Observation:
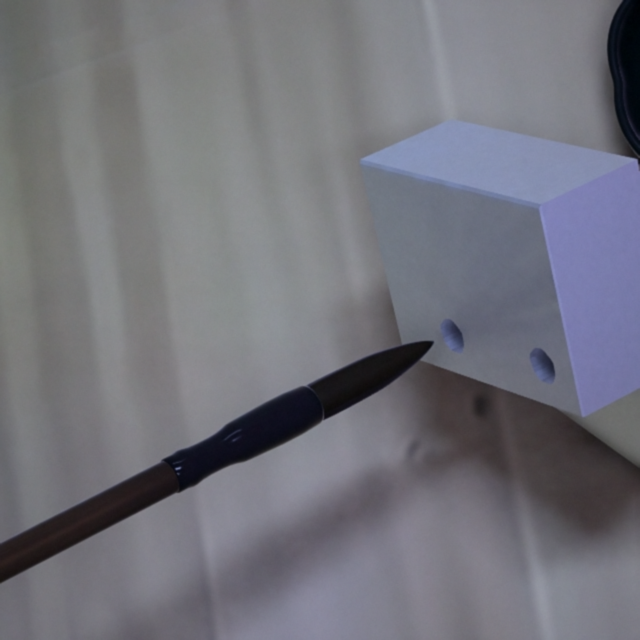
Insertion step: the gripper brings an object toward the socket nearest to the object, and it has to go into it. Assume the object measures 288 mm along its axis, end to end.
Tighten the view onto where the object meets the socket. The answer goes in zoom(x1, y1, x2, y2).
zoom(360, 250, 530, 420)
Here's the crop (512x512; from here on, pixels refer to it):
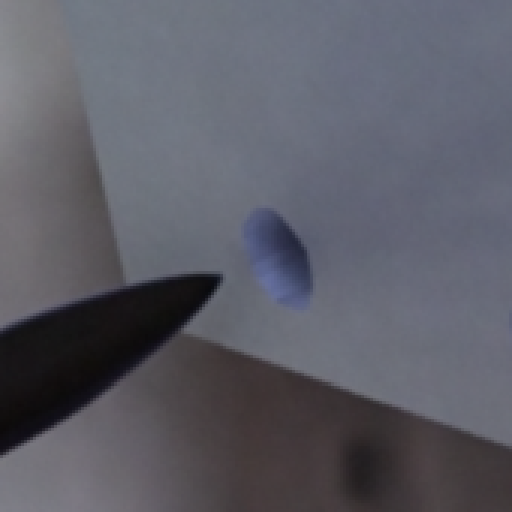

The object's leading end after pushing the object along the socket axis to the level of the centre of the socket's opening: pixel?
(236, 269)

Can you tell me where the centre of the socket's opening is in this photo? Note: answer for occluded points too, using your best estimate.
(278, 258)

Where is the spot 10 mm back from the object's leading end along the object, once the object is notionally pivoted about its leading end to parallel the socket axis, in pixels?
(118, 327)

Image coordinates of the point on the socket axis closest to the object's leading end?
(263, 265)

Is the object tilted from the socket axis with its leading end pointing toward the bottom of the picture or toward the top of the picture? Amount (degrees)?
Up, 1°

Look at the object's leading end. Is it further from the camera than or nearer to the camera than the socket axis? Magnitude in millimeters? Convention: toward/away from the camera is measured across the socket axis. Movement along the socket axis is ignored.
Further, 6.6 mm

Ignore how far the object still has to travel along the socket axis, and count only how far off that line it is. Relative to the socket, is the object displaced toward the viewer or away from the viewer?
Away from the viewer

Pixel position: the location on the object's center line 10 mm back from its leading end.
(119, 328)

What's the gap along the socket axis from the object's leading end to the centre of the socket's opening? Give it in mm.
1.4 mm

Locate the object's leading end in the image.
(221, 276)
